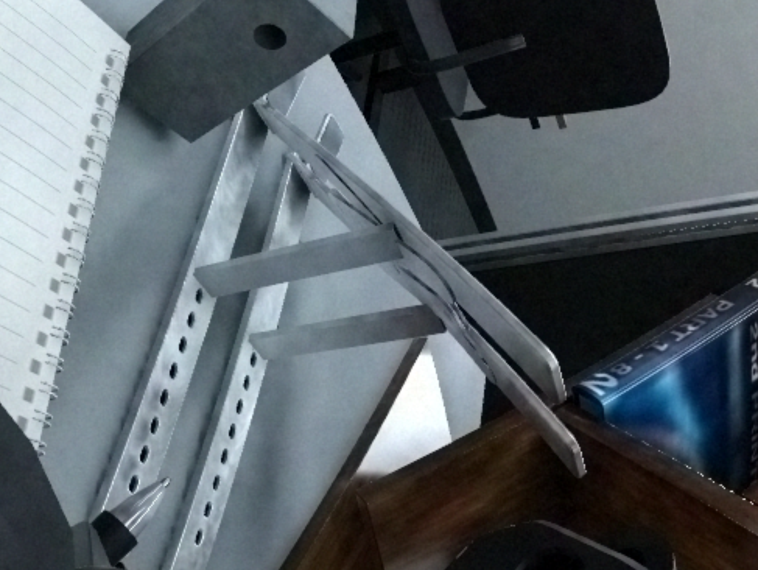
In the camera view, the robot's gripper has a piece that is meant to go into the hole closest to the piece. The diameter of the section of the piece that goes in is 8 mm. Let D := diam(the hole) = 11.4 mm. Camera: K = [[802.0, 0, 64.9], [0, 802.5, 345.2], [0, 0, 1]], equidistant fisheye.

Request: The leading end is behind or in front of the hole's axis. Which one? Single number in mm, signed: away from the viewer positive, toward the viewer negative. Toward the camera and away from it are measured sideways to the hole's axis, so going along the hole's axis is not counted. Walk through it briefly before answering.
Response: Leading end at (170, 477), hole at (269, 37)
Gap along the axis ≈ 154.0 mm
Pushed straight in, it lands at (276, 40)
Its miss has a component of 1.9 px away from the viewer
Scale that way ≈ 2.21 px/mm
Offset = 1.9 / 2.21 = 0.9 mm
Answer: 0.9

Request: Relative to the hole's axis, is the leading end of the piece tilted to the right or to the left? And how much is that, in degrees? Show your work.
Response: Leading end at (170, 477)
10 mm back along its center line: (141, 506)
If it were straight, that would be at (159, 517)
The difference has a component of 20.5 px to the left
At about 4.32 px/mm, that's 20.5 / 4.32 = 4.7 mm
Its back end leans asin(4.7 / 10) = 28° that way, so its leading end points to the right
Answer: Right, 28°
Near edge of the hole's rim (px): (272, 24)
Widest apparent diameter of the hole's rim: 34 px
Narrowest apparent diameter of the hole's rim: 25 px
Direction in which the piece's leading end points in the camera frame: [0.71, -0.64, 0.28]
